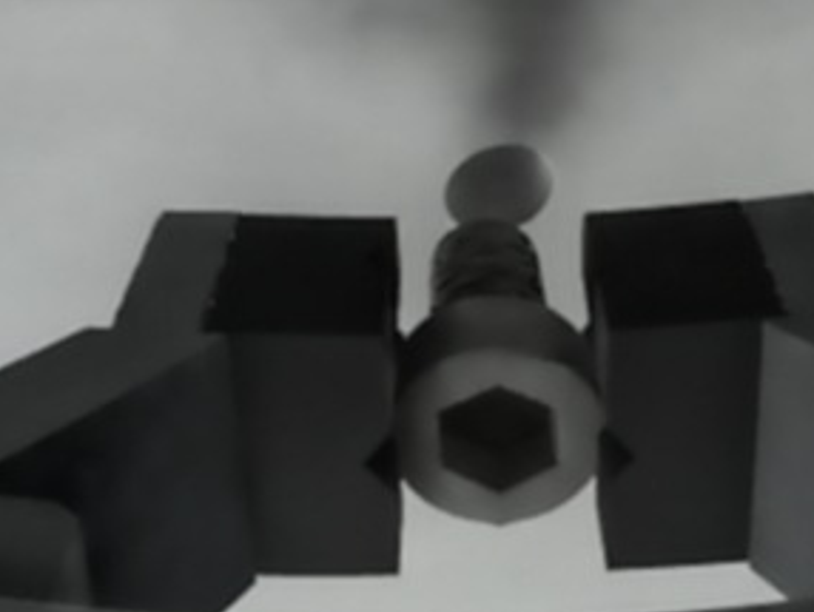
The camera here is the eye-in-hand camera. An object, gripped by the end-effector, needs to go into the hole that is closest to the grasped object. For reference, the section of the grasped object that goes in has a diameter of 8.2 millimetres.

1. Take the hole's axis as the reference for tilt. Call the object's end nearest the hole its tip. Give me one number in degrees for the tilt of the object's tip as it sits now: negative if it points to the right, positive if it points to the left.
-6°

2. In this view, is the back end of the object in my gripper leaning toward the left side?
Yes

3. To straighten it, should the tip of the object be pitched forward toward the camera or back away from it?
The tip should be pitched forward toward the camera.

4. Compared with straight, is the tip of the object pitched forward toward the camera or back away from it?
The tip is pitched back away from the camera.

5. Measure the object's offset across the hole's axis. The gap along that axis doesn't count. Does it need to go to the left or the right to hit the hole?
right

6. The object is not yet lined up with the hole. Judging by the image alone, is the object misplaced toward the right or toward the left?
Toward the left

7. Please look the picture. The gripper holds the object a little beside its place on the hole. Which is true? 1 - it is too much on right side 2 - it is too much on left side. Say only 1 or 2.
2
